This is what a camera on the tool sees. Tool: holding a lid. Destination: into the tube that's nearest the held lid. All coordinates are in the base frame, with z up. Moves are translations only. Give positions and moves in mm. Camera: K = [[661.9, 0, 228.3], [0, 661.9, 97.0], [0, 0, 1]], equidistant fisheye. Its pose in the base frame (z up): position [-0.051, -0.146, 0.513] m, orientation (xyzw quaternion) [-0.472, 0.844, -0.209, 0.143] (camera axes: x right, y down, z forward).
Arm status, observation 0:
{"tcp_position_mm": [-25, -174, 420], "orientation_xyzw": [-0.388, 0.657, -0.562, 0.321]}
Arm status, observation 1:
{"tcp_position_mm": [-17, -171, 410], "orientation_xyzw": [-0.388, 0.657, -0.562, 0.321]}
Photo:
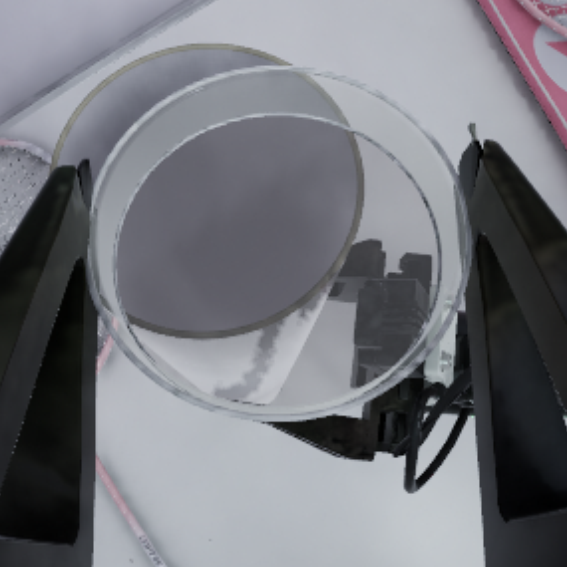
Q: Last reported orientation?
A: [-0.388, 0.657, -0.562, 0.321]
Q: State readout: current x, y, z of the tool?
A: [-17, -171, 410]
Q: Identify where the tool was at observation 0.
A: [-25, -174, 420]
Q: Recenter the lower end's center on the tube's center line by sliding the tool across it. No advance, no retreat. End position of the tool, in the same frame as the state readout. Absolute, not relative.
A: [5, -167, 410]
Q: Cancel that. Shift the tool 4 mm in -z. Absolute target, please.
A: [-17, -171, 406]
